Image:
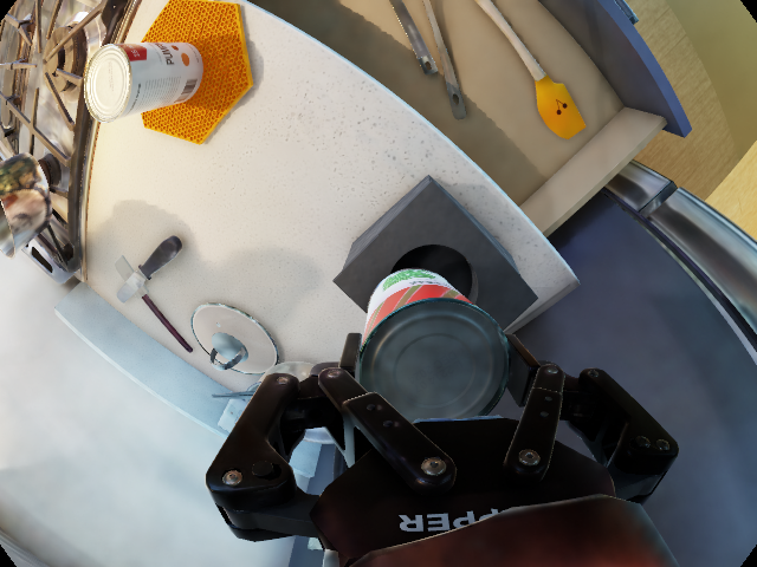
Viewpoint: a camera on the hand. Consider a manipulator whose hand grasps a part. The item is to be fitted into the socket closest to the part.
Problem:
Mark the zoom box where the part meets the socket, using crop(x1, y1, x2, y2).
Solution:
crop(240, 200, 540, 500)
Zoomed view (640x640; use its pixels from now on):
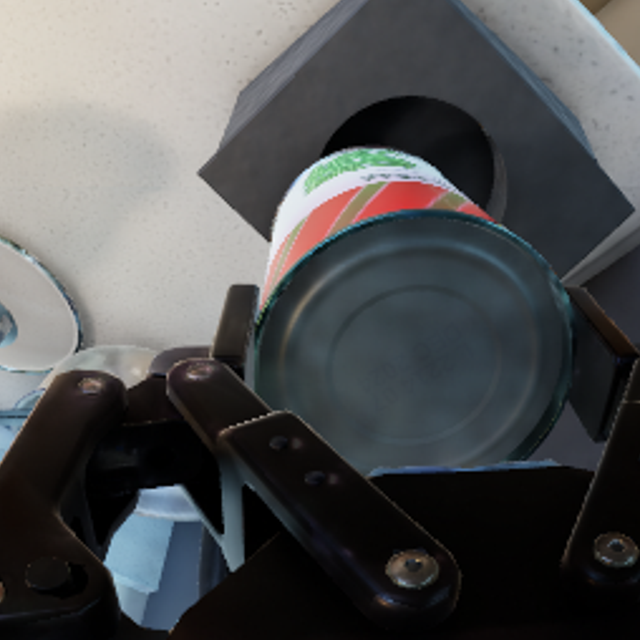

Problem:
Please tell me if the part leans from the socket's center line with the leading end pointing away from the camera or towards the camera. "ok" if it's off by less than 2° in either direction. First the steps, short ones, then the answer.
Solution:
If it were straight, the part would be seen about 20° from end-on
It's seen about 16° from end-on
Its tail end leans 20 - 16 = 4° towards the camera, so its leading end points away from the camera
Answer: Away

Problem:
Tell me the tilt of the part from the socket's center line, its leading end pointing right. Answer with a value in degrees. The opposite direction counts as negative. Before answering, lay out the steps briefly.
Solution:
Leading end at (370, 244)
50 mm back along its center line: (385, 287)
If it were straight, that would be at (369, 299)
The difference has a component of 17.3 px right
At about 3.25 px/mm, that's 17.3 / 3.25 = 5.3 mm
Its tail end leans asin(5.3 / 50) = 6° that way, so its leading end points left
Answer: -6

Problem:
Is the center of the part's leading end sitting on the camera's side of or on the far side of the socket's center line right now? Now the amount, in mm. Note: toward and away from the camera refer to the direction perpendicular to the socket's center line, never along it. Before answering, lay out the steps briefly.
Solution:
Leading end at (370, 244), socket at (411, 193)
Gap along the axis ≈ 25.8 mm
Pushed straight in, it lands at (370, 223)
Its miss has a component of 25.7 px away from the camera
Scale that way ≈ 2.33 px/mm
Offset = 25.7 / 2.33 = 11.0 mm
Answer: Far side, 11.0 mm
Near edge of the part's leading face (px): (359, 145)
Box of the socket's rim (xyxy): [313, 95, 506, 284]
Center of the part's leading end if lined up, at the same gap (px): (414, 212)
